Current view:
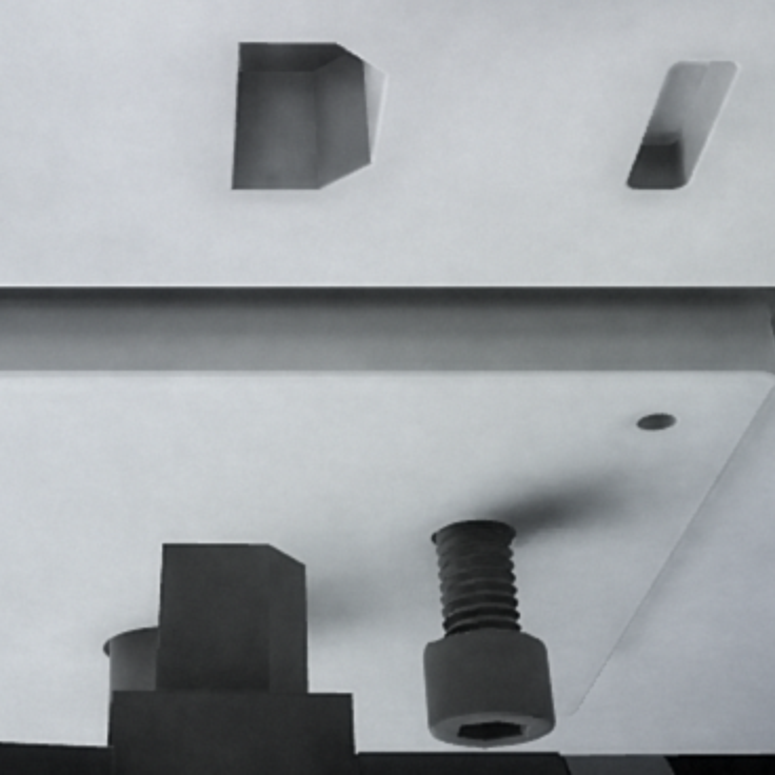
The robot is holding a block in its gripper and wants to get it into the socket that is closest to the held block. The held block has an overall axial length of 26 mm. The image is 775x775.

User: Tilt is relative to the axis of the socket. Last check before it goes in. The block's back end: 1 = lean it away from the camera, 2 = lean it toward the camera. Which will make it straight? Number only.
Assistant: 1
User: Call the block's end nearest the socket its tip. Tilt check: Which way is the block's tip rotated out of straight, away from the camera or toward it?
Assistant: The tip is rotated 14° away from the camera.
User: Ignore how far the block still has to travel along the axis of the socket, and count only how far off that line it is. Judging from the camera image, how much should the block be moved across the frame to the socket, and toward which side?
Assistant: 6 mm toward the right
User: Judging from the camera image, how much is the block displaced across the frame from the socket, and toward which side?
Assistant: 6 mm toward the left
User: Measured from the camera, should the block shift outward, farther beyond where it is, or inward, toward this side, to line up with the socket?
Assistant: Inward
